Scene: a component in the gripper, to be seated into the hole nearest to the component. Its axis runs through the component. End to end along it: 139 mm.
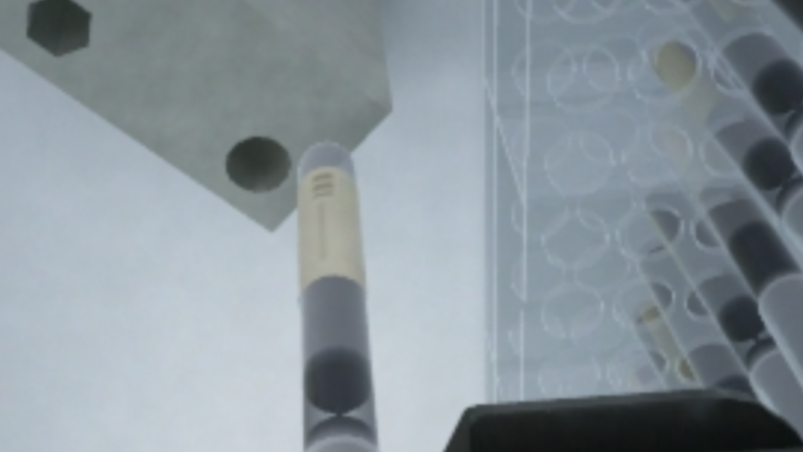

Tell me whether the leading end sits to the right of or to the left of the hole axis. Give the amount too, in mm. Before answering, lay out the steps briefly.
Leading end at (326, 162), hole at (258, 165)
Gap along the axis ≈ 10.5 mm
Pushed straight in, it lands at (324, 130)
Its miss has a component of 66.6 px right
Scale that way ≈ 5.63 px/mm
Offset = 66.6 / 5.63 = 11.8 mm
So: 11.8 mm right
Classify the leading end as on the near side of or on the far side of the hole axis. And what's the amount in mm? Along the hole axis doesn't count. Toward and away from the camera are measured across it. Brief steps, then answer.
Leading end at (326, 162), hole at (258, 165)
Gap along the axis ≈ 10.5 mm
Pushed straight in, it lands at (324, 130)
Its miss has a component of 33.3 px to the near side
Scale that way ≈ 4.9 px/mm
Offset = 33.3 / 4.9 = 6.8 mm
So: 6.8 mm to the near side
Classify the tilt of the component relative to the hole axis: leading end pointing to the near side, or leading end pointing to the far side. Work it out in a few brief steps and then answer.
Leading end at (326, 162)
50 mm back along its center line: (335, 328)
If it were straight, that would be at (337, 347)
The difference has a component of 18.1 px to the near side
At about 5.43 px/mm, that's 18.1 / 5.43 = 3.3 mm
Its rear end leans asin(3.3 / 50) = 4° that way, so its leading end points to the far side
So: Far side
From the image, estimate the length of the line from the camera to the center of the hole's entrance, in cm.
26.0 cm
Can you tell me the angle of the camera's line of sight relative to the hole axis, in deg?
32
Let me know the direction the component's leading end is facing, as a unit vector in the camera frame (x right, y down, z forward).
[-0.02, -0.62, 0.78]
